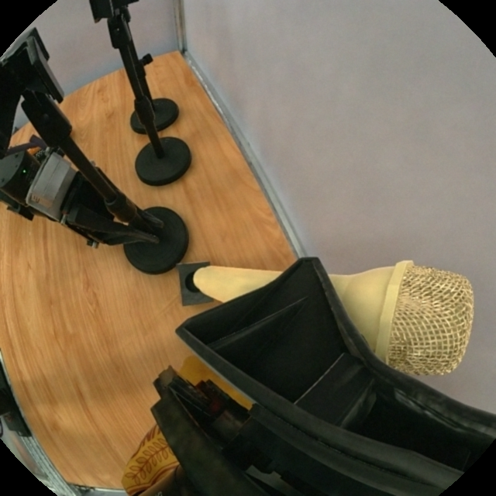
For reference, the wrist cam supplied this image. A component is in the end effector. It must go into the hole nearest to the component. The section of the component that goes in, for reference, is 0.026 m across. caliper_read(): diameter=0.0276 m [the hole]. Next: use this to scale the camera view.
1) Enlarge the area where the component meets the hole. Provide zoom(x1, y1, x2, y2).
zoom(180, 220, 280, 320)
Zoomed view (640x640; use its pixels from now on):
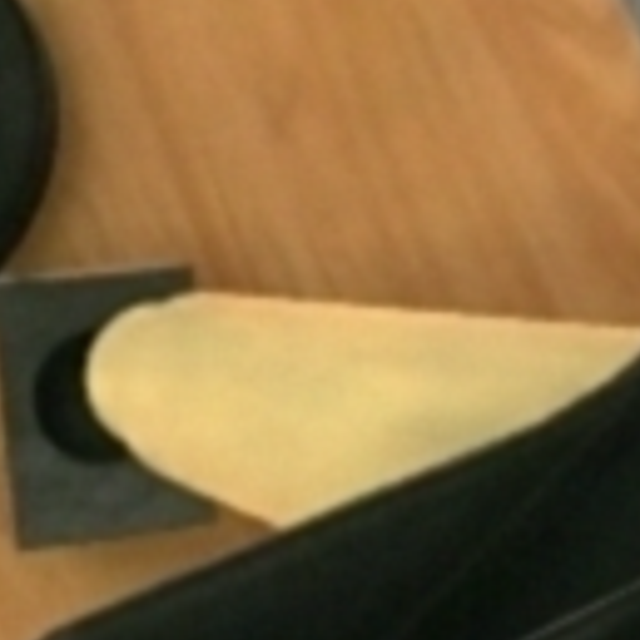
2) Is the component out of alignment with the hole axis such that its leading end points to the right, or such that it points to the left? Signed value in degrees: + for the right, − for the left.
-10
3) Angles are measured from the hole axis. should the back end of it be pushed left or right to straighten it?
left
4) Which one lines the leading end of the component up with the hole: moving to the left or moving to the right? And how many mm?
3.0 mm left
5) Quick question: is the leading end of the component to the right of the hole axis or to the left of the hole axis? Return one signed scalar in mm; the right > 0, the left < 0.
3.0
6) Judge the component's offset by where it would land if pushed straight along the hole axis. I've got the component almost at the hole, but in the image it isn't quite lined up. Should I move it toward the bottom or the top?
bottom
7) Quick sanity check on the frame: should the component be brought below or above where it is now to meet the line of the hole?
Below
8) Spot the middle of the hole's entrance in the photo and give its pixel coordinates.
(100, 397)
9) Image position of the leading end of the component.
(151, 374)
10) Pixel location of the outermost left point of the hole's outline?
(32, 399)
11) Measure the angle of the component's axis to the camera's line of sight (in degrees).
24
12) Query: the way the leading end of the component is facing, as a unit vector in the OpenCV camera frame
[-0.57, 0.02, 0.82]
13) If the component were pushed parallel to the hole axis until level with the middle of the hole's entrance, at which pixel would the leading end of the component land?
(114, 357)
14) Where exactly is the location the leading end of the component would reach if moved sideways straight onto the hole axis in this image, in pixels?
(135, 419)
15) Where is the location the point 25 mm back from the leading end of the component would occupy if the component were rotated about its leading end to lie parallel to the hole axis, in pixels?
(186, 391)
